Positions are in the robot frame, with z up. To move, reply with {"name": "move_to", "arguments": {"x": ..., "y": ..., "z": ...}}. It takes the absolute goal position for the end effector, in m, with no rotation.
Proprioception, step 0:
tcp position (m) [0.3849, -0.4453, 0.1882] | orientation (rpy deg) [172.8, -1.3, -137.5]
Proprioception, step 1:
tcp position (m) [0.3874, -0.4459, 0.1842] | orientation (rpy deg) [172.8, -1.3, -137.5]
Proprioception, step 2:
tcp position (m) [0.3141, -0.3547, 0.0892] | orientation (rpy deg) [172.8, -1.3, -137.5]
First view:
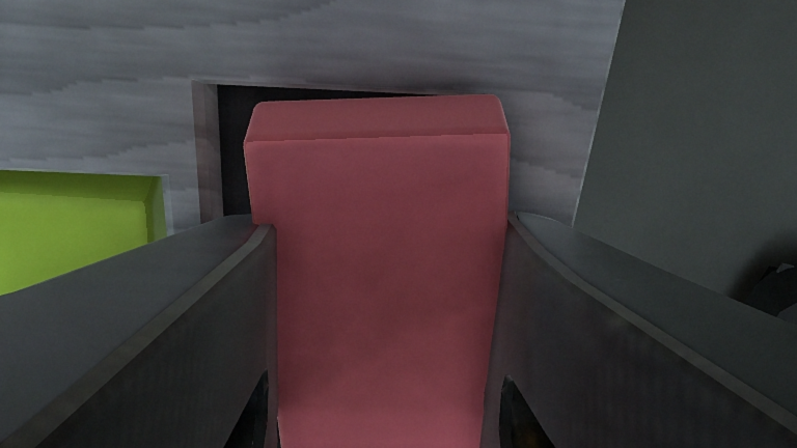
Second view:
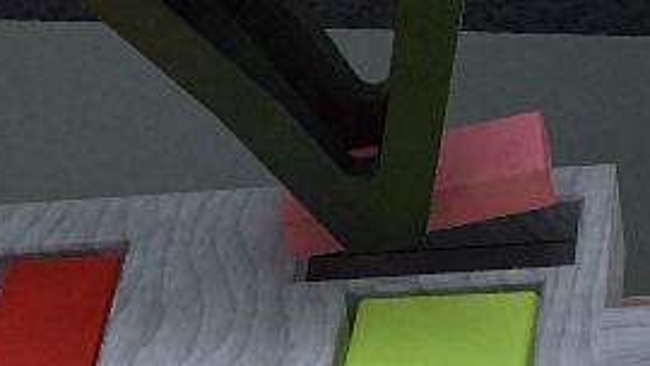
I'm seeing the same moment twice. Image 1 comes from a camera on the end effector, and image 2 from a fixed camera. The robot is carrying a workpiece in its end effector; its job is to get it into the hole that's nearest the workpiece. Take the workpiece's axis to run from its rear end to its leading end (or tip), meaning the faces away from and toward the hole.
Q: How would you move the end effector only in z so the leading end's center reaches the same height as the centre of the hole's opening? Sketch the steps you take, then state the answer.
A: Now at [0.3141, -0.3547, 0.0892]
Move by [0.0000, 0.0000, -0.0035]
x: 0.3141 + 0.0000 = 0.3141
y: -0.3547 + 0.0000 = -0.3547
z: 0.0892 - 0.0035 = 0.0857
=> {"name": "move_to", "arguments": {"x": 0.3141, "y": -0.3547, "z": 0.0857}}

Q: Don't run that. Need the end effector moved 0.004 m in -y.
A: {"name": "move_to", "arguments": {"x": 0.3141, "y": -0.3587, "z": 0.0892}}

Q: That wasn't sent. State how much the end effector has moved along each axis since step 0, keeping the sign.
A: [-0.0708, 0.0906, -0.0990]
